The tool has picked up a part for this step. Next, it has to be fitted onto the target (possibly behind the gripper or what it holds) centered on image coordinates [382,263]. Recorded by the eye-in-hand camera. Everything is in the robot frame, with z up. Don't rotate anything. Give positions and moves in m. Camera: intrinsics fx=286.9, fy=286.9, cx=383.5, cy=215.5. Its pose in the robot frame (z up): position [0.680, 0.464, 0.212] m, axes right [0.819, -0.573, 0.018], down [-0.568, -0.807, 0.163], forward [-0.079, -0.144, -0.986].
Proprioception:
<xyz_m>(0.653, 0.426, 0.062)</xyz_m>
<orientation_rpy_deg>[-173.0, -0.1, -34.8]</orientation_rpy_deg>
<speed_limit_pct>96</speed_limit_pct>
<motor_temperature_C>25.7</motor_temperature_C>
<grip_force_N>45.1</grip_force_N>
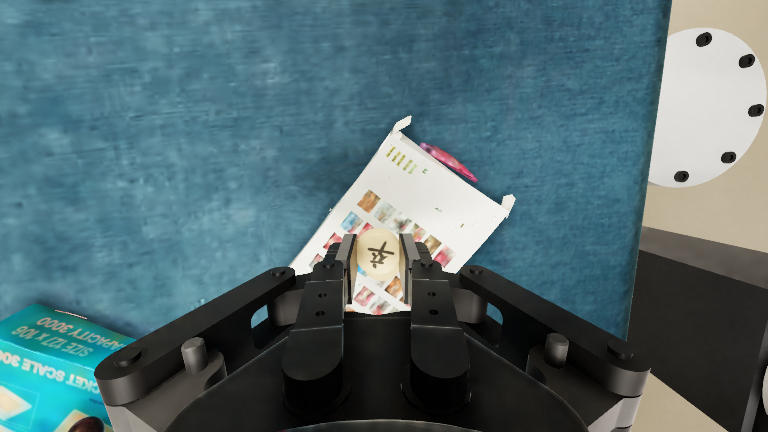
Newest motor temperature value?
25.7 C

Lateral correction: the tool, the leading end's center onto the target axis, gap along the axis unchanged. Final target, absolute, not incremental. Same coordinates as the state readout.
(0.646, 0.411, 0.062)
